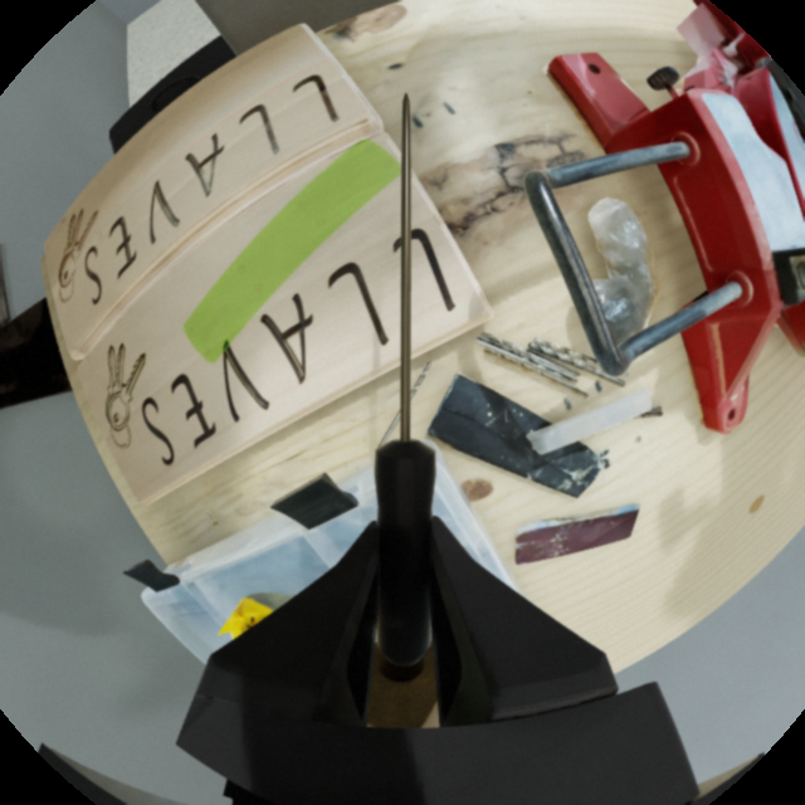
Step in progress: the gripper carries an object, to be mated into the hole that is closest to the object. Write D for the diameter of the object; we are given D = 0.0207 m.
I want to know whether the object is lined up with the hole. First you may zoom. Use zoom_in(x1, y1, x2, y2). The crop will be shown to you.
zoom_in(260, 500, 550, 790)
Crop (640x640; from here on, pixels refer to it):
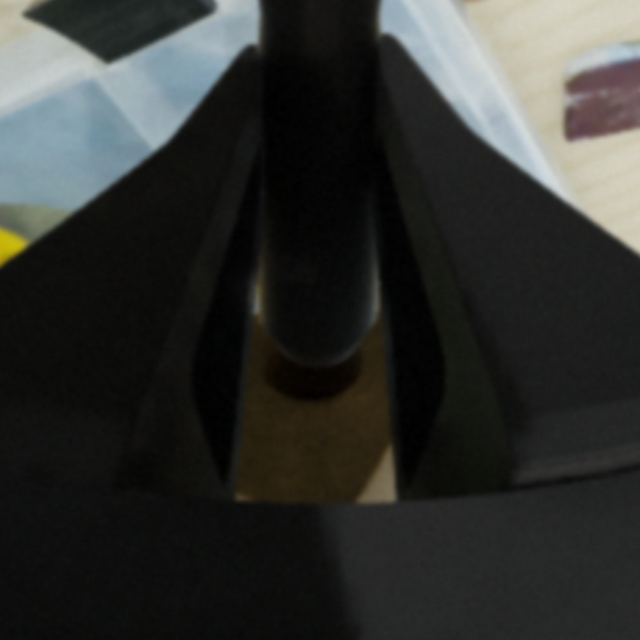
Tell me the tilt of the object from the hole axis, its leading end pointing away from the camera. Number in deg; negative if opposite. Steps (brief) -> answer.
Leading end at (317, 340)
50 mm back along its center line: (318, 124)
If it were straight, that would be at (310, 140)
The difference has a component of 16.3 px further from the camera
At about 4.06 px/mm, that's 16.3 / 4.06 = 4.0 mm
Its back end leans asin(4.0 / 50) = 5° that way, so its leading end points nearer to the camera
Final answer: -5
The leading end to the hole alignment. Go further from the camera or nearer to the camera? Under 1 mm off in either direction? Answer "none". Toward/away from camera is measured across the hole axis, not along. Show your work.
Leading end at (317, 340), hole at (311, 360)
Gap along the axis ≈ 22.8 mm
Pushed straight in, it lands at (319, 401)
Its miss has a component of 41.2 px nearer to the camera
Scale that way ≈ 3.7 px/mm
Offset = 41.2 / 3.7 = 11.1 mm
Final answer: Further
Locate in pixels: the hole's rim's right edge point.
(364, 357)
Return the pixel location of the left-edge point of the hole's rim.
(258, 361)
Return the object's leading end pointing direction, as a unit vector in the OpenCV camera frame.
[0.00, 0.99, 0.13]
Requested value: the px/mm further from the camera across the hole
3.6
